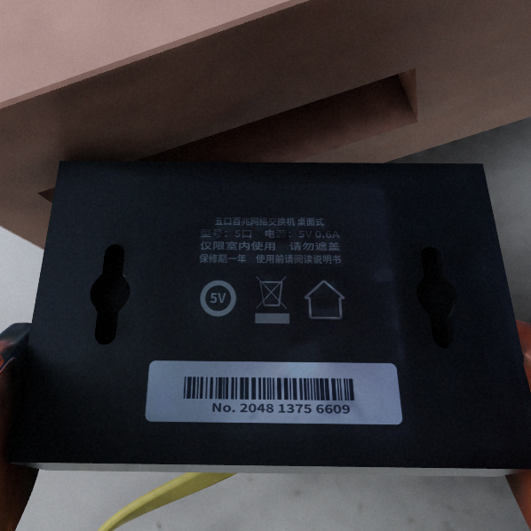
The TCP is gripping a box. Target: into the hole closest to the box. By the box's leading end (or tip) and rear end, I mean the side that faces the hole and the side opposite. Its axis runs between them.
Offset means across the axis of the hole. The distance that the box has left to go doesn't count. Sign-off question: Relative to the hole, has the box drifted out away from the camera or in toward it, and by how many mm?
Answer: In toward the camera, 3.1 mm
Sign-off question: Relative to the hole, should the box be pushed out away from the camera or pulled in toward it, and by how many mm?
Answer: Out away from the camera, 3.1 mm
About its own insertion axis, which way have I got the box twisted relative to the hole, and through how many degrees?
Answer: Clockwise, through 15 degrees.
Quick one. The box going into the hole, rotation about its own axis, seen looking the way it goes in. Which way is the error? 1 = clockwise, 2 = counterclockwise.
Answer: 1
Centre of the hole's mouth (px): [234, 156]
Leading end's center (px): [268, 187]
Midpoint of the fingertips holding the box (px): [269, 362]
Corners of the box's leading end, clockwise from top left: [59, 160], [482, 163], [450, 210], [84, 208]
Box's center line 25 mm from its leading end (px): [270, 307]
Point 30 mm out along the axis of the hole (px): [265, 287]
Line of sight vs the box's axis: 65 degrees
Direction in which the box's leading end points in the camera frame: [0.01, -0.86, 0.52]
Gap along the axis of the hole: 10.7 mm
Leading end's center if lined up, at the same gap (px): [244, 199]
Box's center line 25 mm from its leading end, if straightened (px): [299, 304]
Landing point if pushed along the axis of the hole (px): [256, 143]
